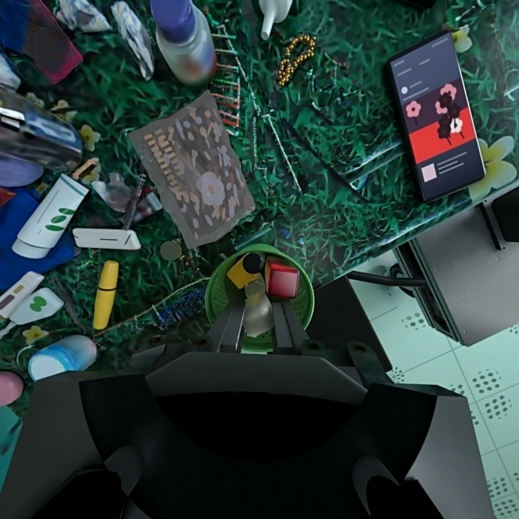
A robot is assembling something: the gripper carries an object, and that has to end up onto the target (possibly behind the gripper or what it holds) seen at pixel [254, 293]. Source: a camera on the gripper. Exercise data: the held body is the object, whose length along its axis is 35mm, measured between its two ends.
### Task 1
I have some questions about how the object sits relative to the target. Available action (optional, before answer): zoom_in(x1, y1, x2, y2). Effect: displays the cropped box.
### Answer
zoom_in(200, 270, 300, 370)
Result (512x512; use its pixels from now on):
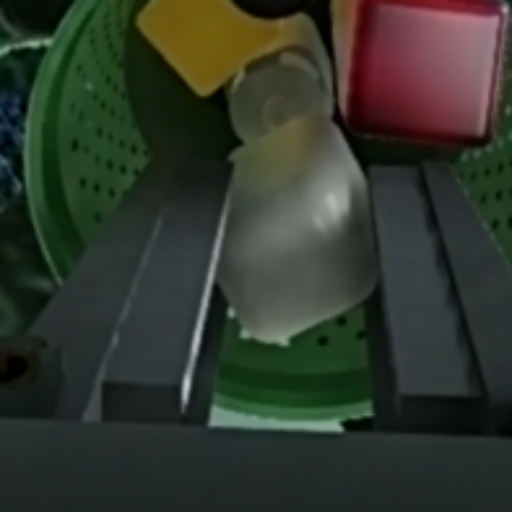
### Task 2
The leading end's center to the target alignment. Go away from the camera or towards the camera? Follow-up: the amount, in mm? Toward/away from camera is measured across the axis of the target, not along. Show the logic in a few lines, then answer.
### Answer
Leading end at (296, 181), target at (277, 119)
Gap along the axis ≈ 32.2 mm
Pushed straight on, it lands at (299, 118)
Its miss has a component of 2.2 px towards the camera
Scale that way ≈ 4.64 px/mm
Offset = 2.2 / 4.64 = 0.5 mm
=> 0.5 mm away
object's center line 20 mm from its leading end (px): (294, 229)
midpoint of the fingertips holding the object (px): (298, 234)
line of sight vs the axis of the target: 20 deg
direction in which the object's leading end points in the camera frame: [0.01, -0.11, 0.99]
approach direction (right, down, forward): [0.01, -0.16, 0.99]
